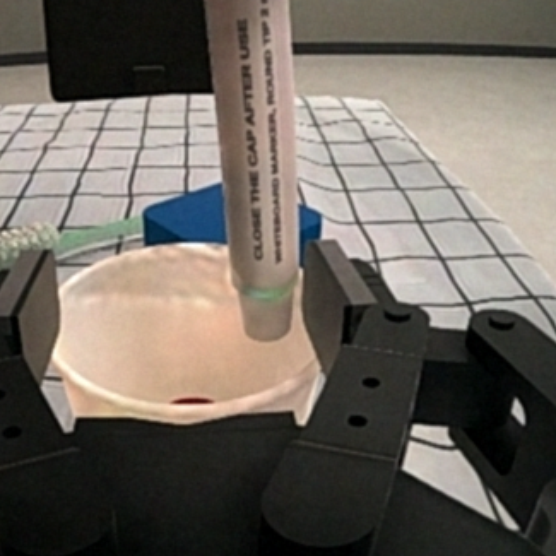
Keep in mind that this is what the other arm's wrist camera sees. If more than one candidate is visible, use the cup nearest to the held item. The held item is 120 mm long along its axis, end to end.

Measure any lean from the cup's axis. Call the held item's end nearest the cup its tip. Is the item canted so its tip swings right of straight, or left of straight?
Right
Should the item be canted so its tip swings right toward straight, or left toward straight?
Left
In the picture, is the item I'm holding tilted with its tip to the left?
No
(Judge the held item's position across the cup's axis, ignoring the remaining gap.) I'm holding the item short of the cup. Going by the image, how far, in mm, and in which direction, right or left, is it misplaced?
18.7 mm, right
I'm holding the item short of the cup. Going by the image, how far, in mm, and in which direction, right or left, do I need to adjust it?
18.7 mm, left
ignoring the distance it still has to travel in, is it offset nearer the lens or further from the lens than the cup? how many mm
nearer the lens, 13.0 mm
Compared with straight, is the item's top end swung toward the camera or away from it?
The top end is swung toward the camera.
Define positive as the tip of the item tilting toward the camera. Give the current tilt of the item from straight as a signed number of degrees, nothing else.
-4
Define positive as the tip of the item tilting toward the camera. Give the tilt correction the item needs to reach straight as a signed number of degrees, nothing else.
4
